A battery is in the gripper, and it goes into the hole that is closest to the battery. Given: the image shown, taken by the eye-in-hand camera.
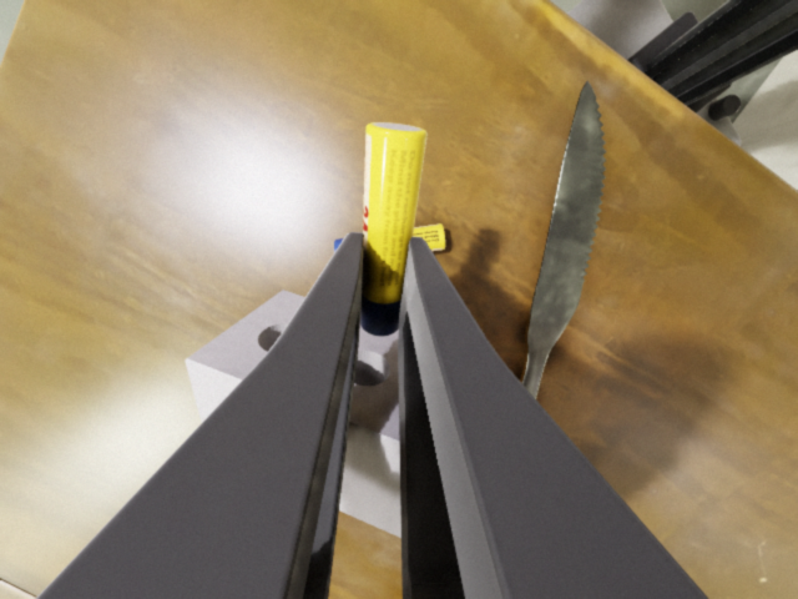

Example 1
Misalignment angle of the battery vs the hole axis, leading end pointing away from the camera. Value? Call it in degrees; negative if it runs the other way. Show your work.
Leading end at [379, 325]
30 mm back along its center line: [390, 210]
If it were straight, that would be at [400, 207]
The difference has a component of 3.4 px nearer to the camera
At about 1.35 px/mm, that's 3.4 / 1.35 = 2.5 mm
Its rear end leans asin(2.5 / 30) = 5° that way, so its leading end points further from the camera
=> 5

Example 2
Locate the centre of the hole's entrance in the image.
[366, 367]

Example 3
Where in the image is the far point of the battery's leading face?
[381, 313]

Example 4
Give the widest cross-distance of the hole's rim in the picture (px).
49 px

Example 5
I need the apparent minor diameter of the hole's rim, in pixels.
35 px

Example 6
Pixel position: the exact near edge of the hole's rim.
[363, 385]

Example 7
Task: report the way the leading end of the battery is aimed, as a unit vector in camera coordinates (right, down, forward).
[-0.10, 0.80, 0.59]

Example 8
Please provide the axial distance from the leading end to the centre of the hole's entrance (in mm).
14.4 mm

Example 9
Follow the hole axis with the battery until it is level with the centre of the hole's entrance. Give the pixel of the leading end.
[372, 367]

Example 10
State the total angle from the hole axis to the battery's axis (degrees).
6 degrees
